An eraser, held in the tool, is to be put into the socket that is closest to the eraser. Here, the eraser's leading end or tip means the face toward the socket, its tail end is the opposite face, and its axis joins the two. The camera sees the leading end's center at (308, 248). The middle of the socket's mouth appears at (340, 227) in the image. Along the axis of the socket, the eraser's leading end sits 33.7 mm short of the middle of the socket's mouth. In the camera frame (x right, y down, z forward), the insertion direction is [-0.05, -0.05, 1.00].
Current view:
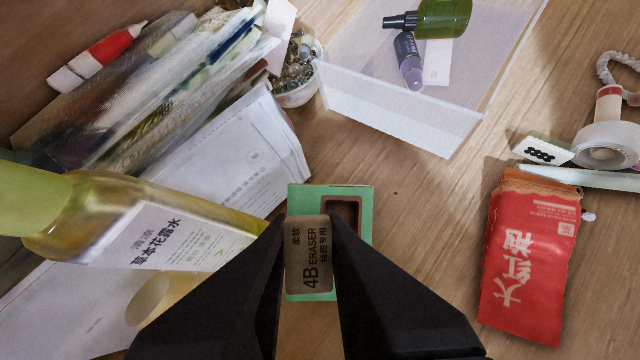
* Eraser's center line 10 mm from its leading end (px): (308, 255)
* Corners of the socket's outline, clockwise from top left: (323, 200), (359, 200), (357, 254), (322, 253)
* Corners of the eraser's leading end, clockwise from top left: (285, 215), (328, 213), (330, 279), (287, 282)
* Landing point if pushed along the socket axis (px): (308, 231)

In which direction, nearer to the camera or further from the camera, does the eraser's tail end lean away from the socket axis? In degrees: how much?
0°

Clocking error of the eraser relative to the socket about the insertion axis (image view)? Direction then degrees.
CCW 3 deg

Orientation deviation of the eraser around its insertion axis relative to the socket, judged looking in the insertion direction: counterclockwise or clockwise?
counterclockwise
